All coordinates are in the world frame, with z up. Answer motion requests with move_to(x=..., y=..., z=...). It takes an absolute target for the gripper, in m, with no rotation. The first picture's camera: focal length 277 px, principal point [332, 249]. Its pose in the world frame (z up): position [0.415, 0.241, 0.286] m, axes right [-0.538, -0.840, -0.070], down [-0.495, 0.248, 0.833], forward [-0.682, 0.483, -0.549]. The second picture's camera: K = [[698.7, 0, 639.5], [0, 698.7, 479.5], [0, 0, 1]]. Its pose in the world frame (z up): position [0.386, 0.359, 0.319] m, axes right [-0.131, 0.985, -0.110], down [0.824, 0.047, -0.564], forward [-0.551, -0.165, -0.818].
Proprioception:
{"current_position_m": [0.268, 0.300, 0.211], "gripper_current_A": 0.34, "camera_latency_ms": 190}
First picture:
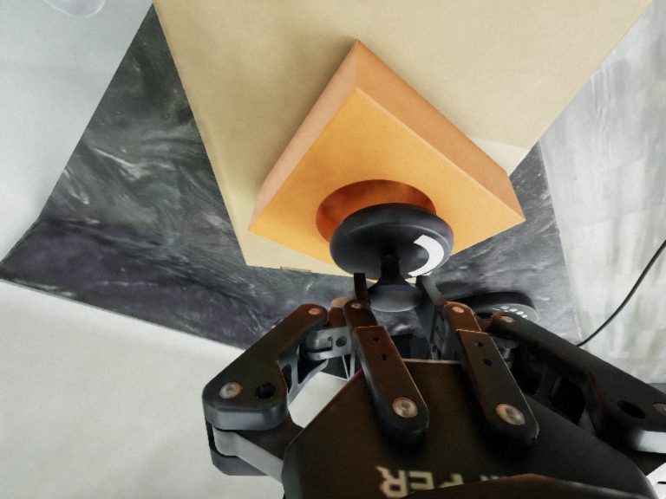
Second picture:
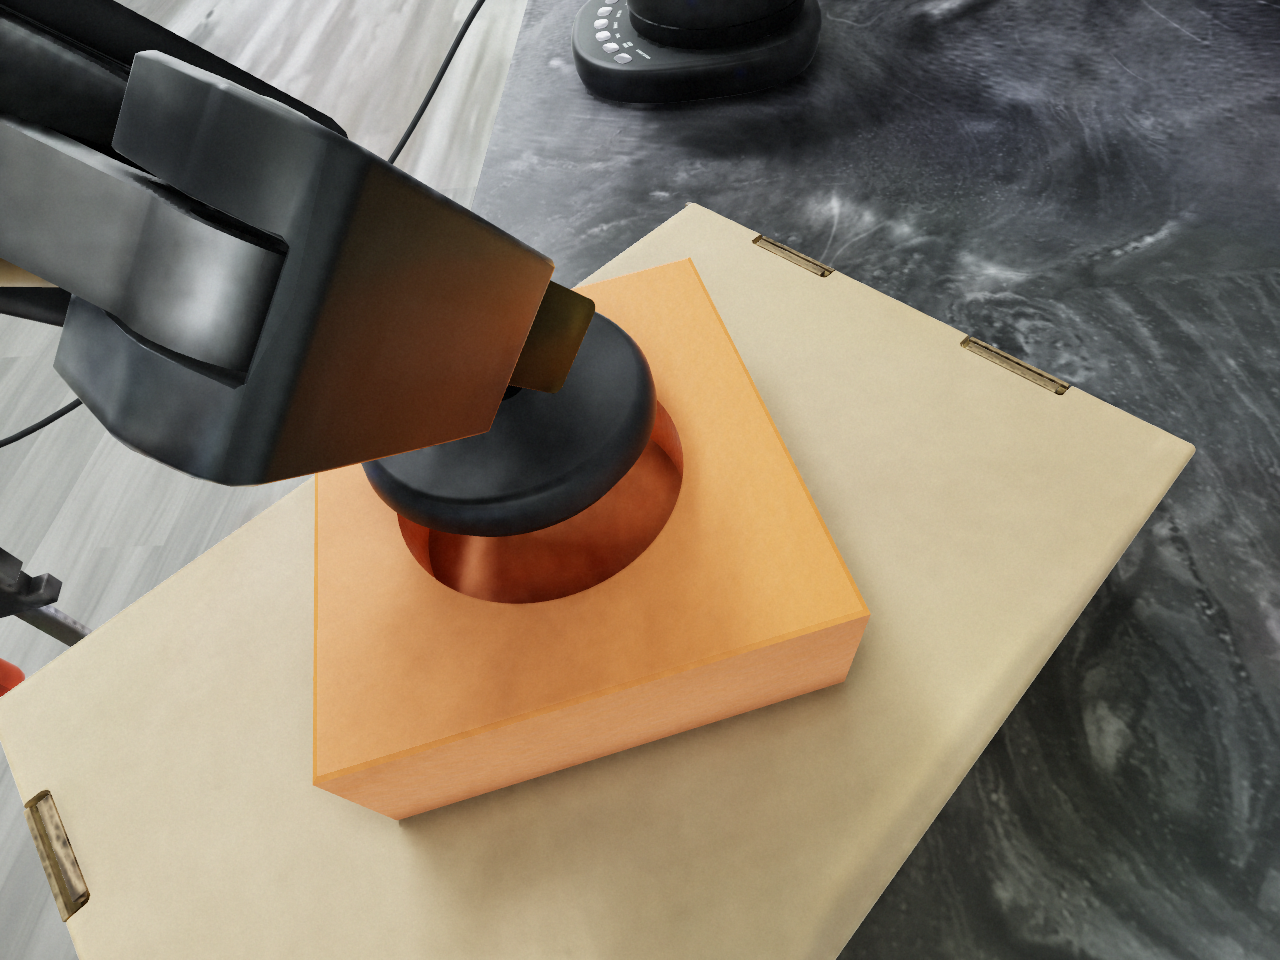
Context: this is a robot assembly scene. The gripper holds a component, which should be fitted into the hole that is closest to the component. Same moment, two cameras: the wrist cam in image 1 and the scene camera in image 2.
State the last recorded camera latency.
190 ms
